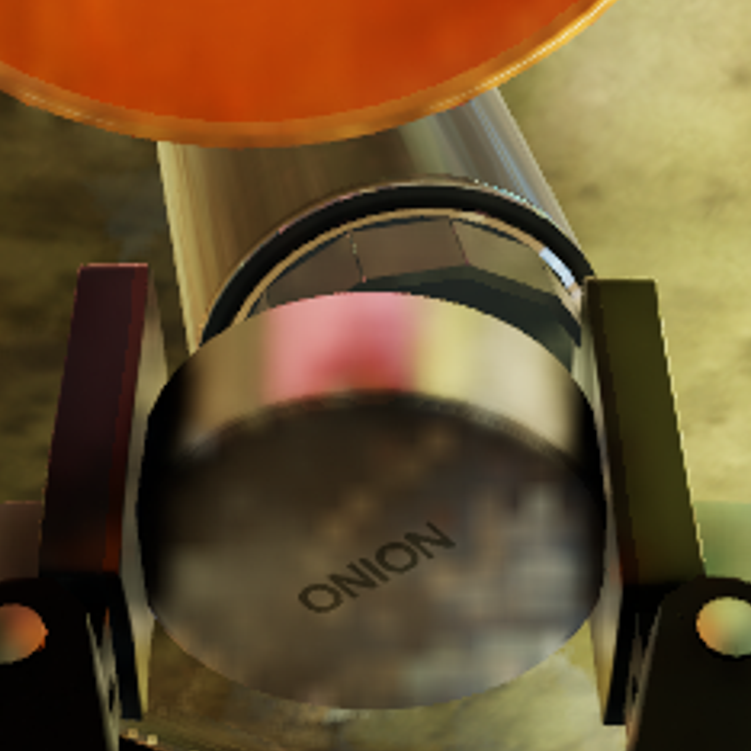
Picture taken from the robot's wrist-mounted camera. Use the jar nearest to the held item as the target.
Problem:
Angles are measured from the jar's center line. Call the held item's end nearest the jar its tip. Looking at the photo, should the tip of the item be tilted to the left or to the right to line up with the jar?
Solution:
To the left.
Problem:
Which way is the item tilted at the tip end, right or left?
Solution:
Right
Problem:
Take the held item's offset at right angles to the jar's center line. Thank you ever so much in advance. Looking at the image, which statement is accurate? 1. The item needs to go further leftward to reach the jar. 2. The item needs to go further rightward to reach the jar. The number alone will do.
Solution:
2
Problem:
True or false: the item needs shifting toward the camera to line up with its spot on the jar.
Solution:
False
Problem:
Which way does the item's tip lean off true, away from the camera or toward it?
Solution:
Toward
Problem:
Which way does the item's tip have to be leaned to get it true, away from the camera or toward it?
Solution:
Away
